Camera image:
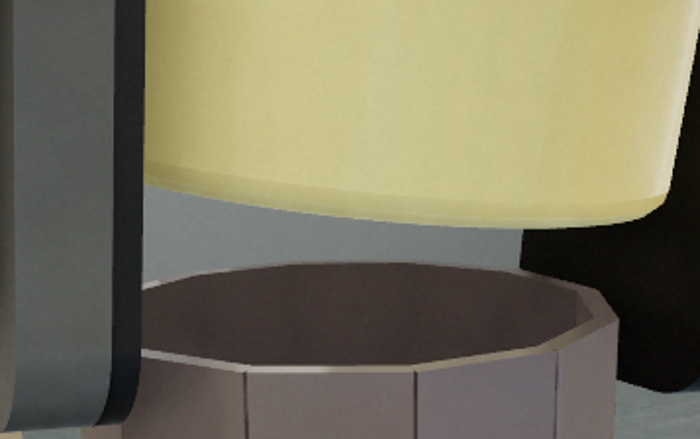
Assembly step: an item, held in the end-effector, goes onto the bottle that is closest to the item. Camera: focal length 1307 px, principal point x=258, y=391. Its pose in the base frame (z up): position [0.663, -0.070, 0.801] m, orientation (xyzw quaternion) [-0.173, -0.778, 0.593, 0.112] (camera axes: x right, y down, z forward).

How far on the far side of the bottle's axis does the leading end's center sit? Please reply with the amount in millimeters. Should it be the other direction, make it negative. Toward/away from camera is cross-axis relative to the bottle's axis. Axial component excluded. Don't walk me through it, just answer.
4.4

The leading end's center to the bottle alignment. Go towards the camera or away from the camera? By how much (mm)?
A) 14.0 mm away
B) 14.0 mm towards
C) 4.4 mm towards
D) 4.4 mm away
C

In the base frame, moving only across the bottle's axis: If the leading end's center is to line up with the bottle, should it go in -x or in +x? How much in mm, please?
+x, 2.6 mm

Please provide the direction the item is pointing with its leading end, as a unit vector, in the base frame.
[0.10, -0.08, -0.99]

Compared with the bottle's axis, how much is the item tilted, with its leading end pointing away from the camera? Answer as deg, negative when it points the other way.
1

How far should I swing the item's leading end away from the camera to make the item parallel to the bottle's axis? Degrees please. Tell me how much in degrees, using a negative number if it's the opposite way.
-1

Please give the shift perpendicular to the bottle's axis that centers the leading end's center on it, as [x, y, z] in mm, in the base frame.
[2.6, 3.6, 0.0]

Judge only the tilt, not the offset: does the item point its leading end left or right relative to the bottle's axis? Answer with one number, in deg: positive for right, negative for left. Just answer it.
-7

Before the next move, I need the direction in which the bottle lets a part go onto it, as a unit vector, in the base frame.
[0.00, 0.00, -1.00]

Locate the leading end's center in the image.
x=352, y=172

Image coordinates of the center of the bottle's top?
x=343, y=305

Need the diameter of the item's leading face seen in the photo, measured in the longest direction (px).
621 px

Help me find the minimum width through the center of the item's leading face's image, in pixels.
83 px

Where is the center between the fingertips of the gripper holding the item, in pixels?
x=369, y=296

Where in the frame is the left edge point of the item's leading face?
x=53, y=142

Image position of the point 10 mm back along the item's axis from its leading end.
x=370, y=16

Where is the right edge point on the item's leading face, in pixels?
x=655, y=203

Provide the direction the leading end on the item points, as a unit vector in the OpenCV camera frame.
[-0.09, 0.95, 0.30]

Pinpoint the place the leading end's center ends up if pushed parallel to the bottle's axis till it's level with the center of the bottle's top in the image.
x=353, y=291

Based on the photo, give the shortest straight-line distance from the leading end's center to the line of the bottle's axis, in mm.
4.5 mm
